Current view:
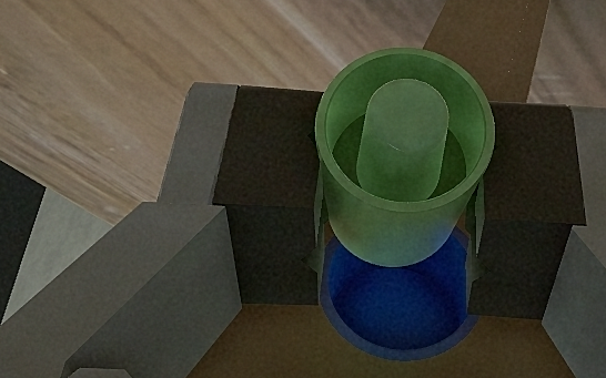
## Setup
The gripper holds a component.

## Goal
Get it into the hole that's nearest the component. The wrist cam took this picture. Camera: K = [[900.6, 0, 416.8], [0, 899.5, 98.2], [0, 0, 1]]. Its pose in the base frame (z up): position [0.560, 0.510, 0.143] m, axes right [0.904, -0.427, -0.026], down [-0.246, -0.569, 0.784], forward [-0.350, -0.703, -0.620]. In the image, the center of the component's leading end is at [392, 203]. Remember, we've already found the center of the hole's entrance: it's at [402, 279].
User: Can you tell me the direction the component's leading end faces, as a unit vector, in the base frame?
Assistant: [-0.49, -0.84, -0.23]
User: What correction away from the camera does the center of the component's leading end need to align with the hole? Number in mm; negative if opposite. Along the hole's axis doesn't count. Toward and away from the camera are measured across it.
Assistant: 0
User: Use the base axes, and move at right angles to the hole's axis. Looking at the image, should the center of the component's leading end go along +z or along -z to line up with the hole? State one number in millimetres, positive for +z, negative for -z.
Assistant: 0
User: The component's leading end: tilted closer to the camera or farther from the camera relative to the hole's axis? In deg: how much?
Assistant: 13 deg farther
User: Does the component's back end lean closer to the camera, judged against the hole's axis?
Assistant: Yes
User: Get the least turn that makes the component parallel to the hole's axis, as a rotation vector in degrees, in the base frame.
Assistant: [-12, 7, 0]
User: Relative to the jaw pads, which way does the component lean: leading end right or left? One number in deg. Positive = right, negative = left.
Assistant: -2
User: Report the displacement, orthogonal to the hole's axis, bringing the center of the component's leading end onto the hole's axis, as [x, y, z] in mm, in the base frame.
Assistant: [2.4, -1.4, 0.4]
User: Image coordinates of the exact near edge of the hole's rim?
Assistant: [391, 349]
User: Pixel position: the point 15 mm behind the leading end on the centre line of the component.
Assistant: [400, 158]
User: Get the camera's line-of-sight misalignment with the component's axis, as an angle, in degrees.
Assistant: 18
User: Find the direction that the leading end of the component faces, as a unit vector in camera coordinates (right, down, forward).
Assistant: [-0.08, 0.42, 0.91]
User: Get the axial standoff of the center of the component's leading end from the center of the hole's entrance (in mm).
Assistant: 19
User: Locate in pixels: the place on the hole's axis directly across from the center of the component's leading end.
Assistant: [415, 207]
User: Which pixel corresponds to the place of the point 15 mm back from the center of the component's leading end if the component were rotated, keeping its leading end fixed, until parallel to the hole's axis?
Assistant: [402, 129]
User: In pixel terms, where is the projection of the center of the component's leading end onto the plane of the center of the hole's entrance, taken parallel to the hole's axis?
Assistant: [382, 275]
